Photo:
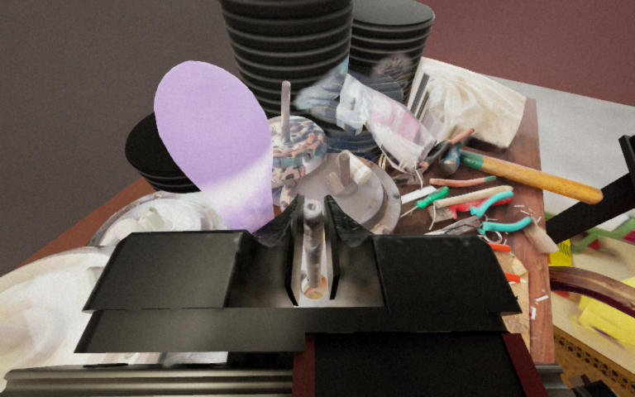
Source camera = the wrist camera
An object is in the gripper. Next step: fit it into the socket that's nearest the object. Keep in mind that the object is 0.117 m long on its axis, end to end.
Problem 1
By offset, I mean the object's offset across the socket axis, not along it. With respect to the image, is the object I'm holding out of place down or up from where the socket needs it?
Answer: up
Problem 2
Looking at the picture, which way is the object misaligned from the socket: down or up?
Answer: Up
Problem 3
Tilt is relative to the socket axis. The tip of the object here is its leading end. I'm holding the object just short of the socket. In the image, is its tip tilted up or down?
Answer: Down
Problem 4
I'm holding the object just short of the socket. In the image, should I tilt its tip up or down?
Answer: Up
